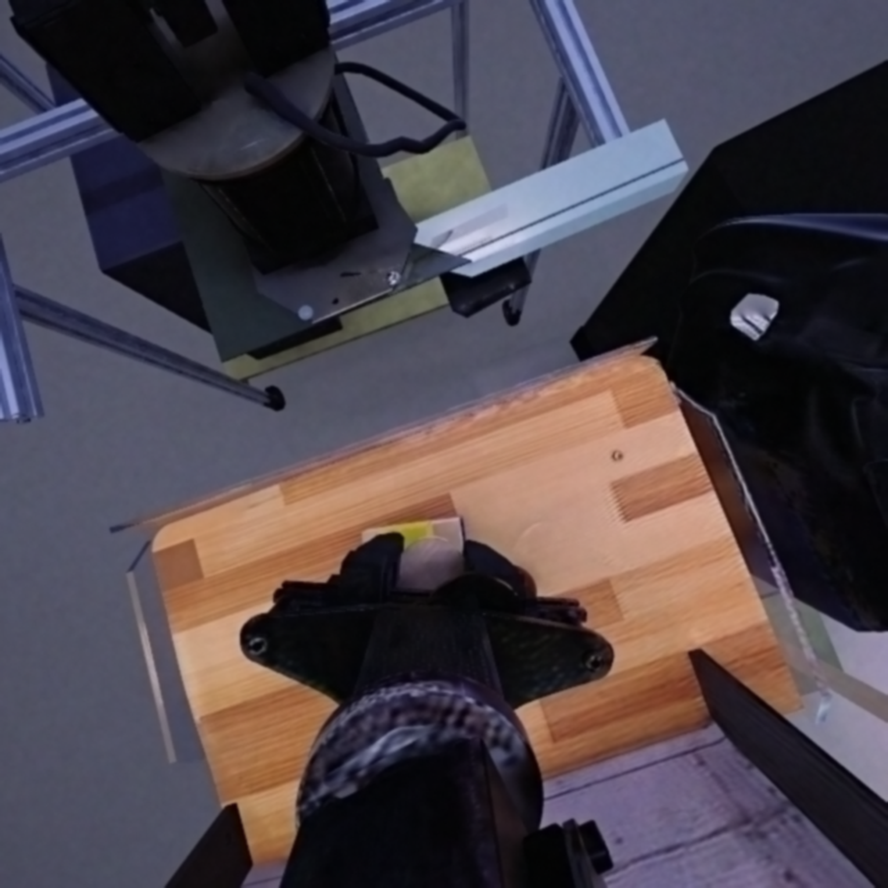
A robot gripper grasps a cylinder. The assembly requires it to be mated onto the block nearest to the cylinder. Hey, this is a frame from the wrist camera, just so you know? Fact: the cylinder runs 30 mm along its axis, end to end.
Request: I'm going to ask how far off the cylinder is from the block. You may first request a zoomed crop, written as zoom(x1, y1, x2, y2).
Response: zoom(370, 420, 590, 640)
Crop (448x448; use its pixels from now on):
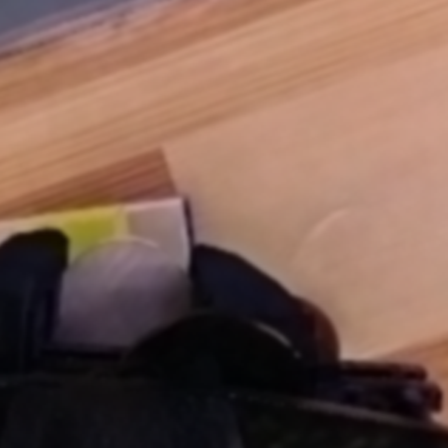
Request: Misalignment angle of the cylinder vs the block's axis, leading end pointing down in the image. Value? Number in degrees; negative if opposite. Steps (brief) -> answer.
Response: Leading end at (123, 300)
30 mm back along its center line: (124, 317)
If it were straight, that would be at (108, 334)
The difference has a component of 17.3 px up in the image
At about 5.3 px/mm, that's 17.3 / 5.3 = 3.3 mm
Its rear end leans asin(3.3 / 30) = 6° that way, so its leading end points down in the image
=> 6
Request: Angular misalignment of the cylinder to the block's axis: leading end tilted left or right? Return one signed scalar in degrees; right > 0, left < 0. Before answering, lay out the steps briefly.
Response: Leading end at (123, 300)
30 mm back along its center line: (124, 317)
If it were straight, that would be at (108, 334)
The difference has a component of 16.0 px right
At about 5.14 px/mm, that's 16.0 / 5.14 = 3.1 mm
Its rear end leans asin(3.1 / 30) = 6° that way, so its leading end points left
=> -6
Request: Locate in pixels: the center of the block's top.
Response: (70, 278)
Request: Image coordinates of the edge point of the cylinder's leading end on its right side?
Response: (187, 301)
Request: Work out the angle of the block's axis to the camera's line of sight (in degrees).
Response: 14
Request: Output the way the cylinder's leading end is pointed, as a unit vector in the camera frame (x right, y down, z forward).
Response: [-0.04, 0.20, 0.98]
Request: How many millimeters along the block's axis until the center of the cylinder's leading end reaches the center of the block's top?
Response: Hard to tell from nearly end-on: probably 9 to 32 mm. A look from the side would help.
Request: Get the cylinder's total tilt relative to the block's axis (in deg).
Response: 9
